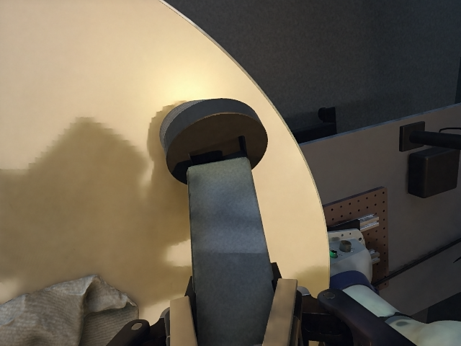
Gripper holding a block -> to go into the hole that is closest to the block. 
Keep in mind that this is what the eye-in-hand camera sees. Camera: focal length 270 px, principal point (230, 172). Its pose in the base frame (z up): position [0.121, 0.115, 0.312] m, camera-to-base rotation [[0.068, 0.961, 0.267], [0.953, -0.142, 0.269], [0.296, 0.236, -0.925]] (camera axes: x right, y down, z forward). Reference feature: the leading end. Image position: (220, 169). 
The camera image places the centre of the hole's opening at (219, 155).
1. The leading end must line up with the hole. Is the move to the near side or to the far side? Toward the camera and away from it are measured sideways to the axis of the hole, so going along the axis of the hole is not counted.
Far side
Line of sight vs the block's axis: 56°
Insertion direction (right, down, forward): [-0.28, -0.75, 0.60]
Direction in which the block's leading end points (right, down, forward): [-0.13, -0.83, 0.54]

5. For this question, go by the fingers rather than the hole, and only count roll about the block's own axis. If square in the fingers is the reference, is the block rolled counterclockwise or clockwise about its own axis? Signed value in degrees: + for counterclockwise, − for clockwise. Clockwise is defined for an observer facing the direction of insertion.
0
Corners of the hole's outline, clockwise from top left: (187, 152), (244, 134), (247, 157), (196, 174)
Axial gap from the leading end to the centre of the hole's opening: 22.4 mm

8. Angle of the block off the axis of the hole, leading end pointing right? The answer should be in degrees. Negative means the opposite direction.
10

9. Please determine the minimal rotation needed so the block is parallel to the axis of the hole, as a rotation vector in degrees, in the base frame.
[-7, -7, 5]

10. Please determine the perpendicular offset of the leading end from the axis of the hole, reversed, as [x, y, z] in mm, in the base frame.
[5.2, 5.8, -3.7]

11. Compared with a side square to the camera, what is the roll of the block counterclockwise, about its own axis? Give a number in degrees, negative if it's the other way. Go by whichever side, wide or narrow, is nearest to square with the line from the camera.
4

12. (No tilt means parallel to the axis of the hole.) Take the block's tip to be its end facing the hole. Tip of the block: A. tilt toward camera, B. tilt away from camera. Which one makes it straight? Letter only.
B
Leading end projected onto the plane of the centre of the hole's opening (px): (213, 151)
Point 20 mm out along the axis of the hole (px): (225, 171)

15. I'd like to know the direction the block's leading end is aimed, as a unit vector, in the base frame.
[-0.66, 0.14, -0.74]
